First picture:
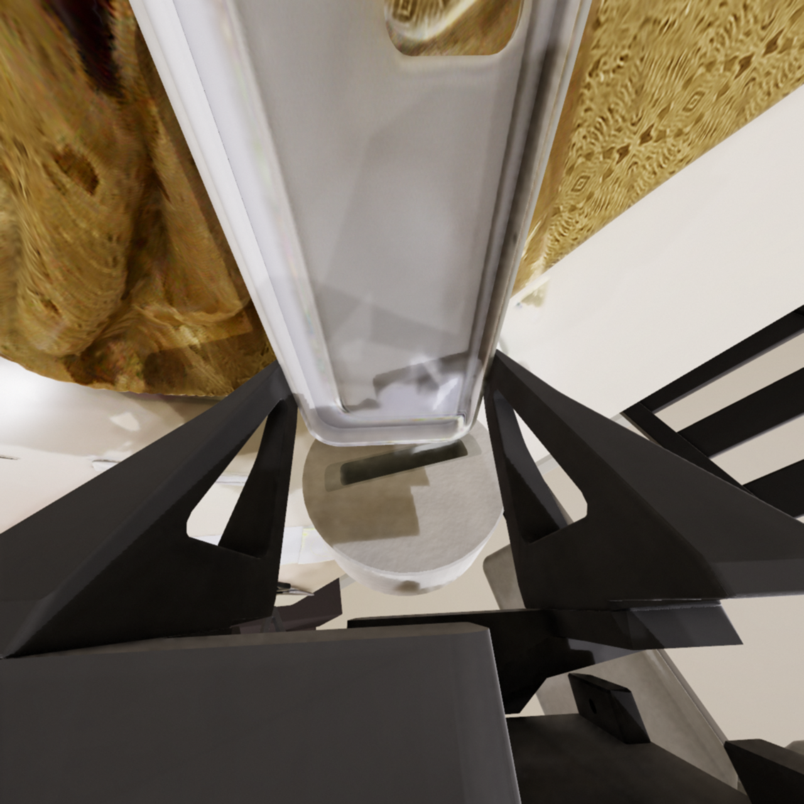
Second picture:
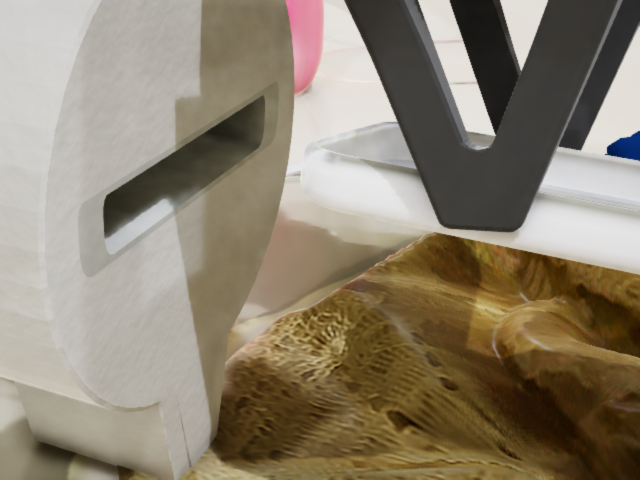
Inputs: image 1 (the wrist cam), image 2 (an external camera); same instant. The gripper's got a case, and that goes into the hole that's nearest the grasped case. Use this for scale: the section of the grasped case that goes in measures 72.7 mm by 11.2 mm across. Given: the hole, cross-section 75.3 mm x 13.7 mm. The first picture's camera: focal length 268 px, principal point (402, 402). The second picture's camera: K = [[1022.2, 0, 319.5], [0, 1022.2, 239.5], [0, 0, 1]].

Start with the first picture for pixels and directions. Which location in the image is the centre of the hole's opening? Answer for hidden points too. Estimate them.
(405, 459)

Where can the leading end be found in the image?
(393, 436)

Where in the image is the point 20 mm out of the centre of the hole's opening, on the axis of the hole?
(405, 438)

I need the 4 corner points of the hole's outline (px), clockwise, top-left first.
(338, 464), (459, 436), (469, 454), (341, 486)

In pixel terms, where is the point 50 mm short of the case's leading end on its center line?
(388, 346)

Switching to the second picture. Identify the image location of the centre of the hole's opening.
(195, 166)

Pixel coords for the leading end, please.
(341, 152)

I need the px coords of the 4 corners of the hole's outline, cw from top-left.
(102, 198), (265, 93), (264, 143), (105, 260)

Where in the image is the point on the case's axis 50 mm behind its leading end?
(566, 195)

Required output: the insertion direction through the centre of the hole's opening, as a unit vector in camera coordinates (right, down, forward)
[-0.92, -0.20, 0.33]

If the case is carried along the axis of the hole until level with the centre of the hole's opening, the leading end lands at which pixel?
(211, 128)

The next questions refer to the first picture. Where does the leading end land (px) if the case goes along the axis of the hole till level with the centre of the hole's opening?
(394, 473)

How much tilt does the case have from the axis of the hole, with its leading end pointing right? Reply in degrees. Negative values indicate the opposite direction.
1

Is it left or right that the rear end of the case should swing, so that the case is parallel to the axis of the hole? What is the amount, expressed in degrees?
right, 1°

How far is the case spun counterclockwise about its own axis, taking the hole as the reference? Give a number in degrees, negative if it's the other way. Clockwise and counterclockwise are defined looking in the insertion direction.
-13

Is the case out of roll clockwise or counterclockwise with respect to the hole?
clockwise

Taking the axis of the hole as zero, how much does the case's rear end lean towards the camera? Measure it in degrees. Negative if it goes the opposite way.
0

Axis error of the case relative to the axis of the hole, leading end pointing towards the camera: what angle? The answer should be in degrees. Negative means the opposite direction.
0

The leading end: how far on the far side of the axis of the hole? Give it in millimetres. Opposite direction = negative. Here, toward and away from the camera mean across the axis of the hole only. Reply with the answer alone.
-8.7

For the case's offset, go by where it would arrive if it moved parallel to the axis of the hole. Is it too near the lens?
Yes

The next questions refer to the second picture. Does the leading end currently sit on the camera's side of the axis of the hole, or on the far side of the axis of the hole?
far side
